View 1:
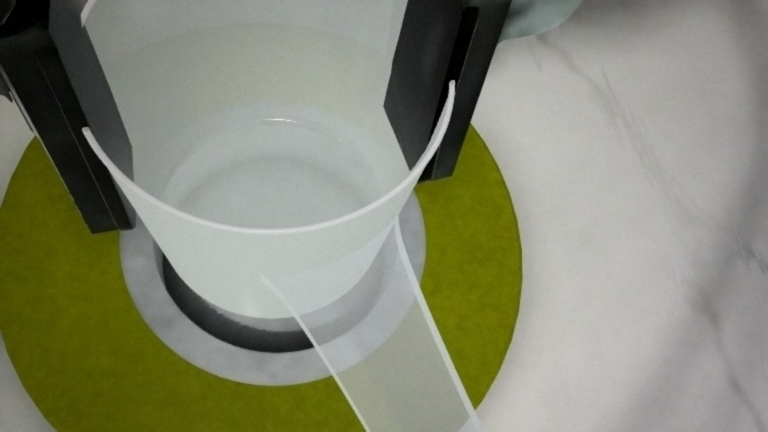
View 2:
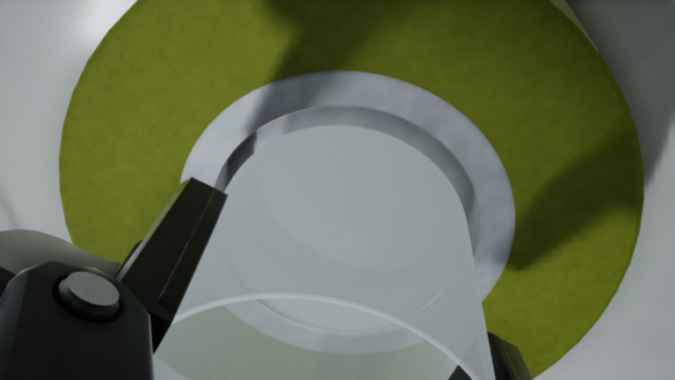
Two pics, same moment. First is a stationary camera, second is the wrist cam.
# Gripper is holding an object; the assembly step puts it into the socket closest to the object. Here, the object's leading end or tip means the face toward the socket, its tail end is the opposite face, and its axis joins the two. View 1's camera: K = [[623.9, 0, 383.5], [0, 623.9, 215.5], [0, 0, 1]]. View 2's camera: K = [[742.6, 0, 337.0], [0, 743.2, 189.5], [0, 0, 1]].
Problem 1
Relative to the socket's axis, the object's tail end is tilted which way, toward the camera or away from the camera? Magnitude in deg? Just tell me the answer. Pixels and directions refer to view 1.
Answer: Away, 1°

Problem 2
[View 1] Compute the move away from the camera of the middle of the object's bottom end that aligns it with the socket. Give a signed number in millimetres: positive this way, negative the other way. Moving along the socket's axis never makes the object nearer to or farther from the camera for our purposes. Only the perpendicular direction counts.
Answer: -1.7

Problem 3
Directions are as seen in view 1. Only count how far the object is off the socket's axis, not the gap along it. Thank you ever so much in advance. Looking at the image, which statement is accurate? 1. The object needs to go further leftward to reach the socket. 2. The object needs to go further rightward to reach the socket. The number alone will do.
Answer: 2

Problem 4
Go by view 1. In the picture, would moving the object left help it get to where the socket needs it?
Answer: No

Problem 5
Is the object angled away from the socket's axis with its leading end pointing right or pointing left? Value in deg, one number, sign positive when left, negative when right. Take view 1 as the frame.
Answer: -3

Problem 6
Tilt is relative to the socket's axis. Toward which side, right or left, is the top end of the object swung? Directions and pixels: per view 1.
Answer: left
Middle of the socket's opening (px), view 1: (280,231)
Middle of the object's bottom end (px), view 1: (274,211)
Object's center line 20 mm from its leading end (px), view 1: (273,163)
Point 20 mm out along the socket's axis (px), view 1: (285,190)
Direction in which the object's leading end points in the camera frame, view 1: [-0.15, 0.39, 0.91]
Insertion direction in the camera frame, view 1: [-0.20, 0.37, 0.91]
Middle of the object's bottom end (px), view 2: (342,237)
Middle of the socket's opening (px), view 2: (343,228)
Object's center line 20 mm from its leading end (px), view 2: (329,307)
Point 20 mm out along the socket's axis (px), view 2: (335,299)
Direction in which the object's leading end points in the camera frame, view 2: [0.10, -0.47, 0.87]
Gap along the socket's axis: 5.9 mm
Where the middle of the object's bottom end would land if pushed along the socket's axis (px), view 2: (344,218)
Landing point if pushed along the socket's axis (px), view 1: (273,222)
